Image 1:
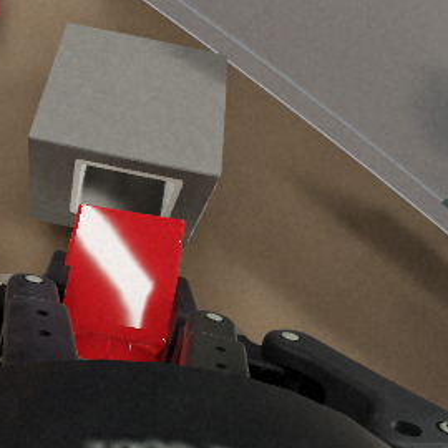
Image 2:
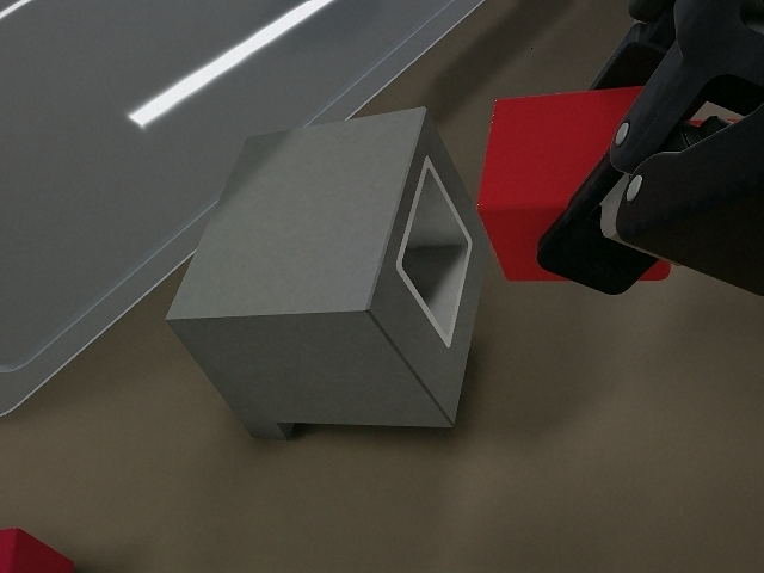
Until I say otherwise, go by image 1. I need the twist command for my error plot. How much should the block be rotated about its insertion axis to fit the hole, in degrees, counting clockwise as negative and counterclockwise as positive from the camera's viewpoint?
-6°
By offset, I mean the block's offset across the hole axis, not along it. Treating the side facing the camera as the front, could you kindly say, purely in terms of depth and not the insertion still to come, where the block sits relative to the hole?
In front of it
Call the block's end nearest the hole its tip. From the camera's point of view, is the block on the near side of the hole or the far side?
The near side.
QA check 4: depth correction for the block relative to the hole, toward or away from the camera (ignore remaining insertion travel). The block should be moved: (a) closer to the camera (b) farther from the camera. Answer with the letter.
b
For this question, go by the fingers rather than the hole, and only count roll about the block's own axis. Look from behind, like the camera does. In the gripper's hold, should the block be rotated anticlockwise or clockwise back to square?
It should be rotated clockwise by 7 degrees.
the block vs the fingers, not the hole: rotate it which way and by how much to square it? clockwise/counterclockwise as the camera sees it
clockwise, 7°
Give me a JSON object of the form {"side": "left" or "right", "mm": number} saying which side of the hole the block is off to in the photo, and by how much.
{"side": "right", "mm": 5}
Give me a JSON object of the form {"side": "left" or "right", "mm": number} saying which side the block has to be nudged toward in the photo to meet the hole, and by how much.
{"side": "left", "mm": 5}
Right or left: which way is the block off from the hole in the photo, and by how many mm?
Right, 5 mm
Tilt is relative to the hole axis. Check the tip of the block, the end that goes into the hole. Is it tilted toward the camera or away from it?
Toward the camera
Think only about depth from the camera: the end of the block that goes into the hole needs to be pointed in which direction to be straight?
Away from the camera
